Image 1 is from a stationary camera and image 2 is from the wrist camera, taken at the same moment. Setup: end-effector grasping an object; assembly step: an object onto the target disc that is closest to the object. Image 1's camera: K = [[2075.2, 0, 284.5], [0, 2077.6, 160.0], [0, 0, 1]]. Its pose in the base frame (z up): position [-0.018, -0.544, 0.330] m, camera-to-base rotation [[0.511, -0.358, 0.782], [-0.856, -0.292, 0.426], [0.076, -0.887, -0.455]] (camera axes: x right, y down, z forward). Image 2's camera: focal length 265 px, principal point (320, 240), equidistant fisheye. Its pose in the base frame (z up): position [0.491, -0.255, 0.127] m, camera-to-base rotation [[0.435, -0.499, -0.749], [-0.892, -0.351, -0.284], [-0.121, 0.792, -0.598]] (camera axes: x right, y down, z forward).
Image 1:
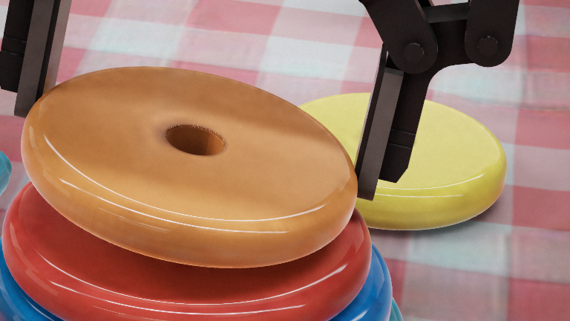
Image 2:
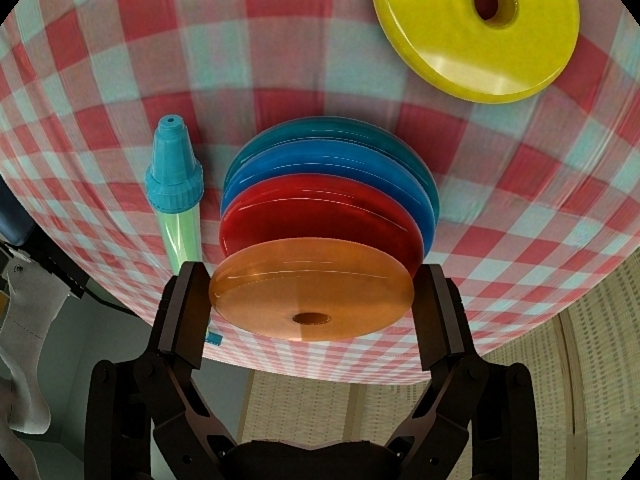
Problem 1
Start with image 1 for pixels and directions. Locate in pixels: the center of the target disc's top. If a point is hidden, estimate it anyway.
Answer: (189, 217)

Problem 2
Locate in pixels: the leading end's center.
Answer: (186, 182)

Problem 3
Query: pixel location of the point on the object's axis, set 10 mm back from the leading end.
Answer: (193, 149)

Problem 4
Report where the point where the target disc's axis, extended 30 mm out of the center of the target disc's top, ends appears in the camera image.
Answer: (195, 115)

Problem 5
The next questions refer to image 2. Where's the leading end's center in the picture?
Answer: (311, 291)

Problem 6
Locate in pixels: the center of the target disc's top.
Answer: (317, 270)

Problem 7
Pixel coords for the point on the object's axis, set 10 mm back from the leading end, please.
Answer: (311, 312)

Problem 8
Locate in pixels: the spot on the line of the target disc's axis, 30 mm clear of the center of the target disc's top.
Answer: (308, 331)

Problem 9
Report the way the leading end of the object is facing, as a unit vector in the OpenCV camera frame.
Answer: [-0.01, -0.81, 0.59]

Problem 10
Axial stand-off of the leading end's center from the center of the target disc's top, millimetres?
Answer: 11 mm

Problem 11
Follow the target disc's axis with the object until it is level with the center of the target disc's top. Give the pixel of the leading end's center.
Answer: (314, 271)

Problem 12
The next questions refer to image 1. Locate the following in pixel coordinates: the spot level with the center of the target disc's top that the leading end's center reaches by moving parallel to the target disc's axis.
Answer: (184, 219)

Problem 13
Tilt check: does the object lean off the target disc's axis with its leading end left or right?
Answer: left

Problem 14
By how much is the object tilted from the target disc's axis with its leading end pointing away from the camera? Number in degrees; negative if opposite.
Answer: 2

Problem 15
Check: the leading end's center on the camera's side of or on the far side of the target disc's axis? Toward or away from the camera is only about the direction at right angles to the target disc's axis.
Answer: camera's side

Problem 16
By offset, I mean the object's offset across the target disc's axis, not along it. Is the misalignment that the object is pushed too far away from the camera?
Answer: No

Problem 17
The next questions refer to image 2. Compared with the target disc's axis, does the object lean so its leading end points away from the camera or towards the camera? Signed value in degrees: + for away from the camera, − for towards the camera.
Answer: 0

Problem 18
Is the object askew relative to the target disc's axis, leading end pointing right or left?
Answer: left

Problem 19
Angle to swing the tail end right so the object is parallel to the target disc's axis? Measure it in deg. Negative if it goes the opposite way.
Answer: -8
